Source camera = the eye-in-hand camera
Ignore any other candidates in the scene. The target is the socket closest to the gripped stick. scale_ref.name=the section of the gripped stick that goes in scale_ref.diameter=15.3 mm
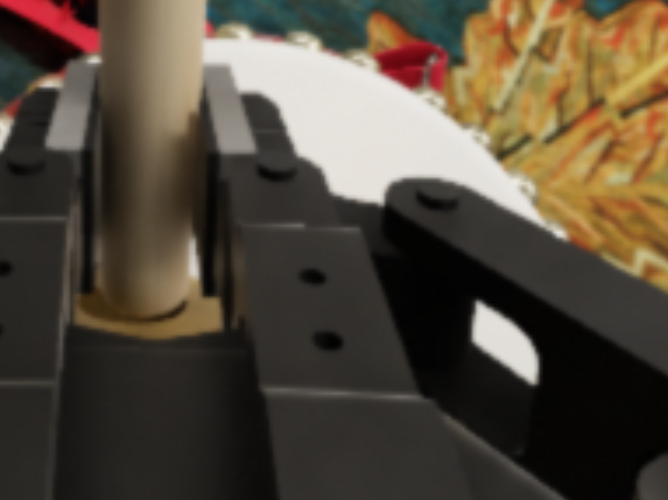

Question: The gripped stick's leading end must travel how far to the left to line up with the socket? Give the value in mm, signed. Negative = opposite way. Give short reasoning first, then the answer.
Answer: Leading end at (143, 289), socket at (131, 301)
Gap along the axis ≈ 3.5 mm
Pushed straight in, it lands at (143, 309)
Its miss has a component of 11.7 px to the right
Scale that way ≈ 5.89 px/mm
Offset = 11.7 / 5.89 = 2.0 mm
=> 2.0
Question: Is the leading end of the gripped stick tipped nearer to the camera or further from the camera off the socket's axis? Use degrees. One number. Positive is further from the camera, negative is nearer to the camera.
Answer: 20
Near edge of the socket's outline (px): (131, 323)
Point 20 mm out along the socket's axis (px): (133, 185)
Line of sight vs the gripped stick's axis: 50°
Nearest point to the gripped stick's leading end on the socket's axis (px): (132, 281)
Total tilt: 20°
